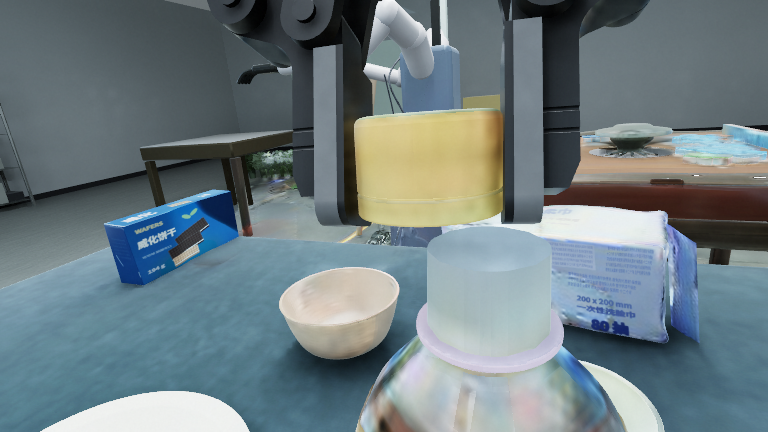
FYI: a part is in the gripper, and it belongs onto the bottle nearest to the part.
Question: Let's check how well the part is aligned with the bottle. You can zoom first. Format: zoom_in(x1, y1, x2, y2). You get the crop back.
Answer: zoom_in(260, 60, 620, 420)
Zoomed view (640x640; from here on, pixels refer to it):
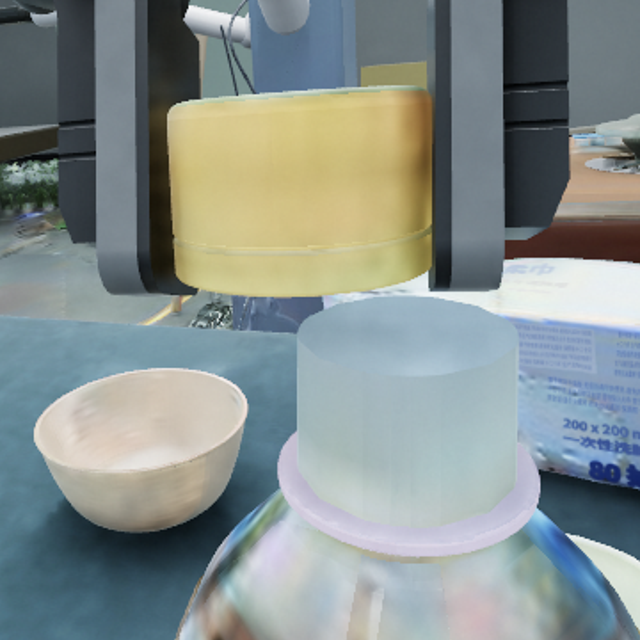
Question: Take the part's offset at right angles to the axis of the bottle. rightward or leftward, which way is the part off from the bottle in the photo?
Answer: leftward
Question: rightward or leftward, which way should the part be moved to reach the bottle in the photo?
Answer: rightward
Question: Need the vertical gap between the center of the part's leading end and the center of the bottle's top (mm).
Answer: 9 mm
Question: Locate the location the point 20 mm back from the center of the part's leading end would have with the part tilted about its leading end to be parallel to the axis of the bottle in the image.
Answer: [293, 105]
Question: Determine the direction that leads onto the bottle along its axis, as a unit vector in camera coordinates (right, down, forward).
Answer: [0.08, 0.95, 0.29]
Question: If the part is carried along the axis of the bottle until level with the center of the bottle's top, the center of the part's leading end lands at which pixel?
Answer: [304, 331]
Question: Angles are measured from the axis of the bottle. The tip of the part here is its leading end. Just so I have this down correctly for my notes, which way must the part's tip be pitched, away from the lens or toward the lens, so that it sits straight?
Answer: Away
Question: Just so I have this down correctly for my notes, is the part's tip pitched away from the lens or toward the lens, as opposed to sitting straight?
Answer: Toward
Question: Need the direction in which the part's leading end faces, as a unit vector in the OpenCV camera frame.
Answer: [0.06, 0.97, 0.22]
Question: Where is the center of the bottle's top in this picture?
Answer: [403, 330]
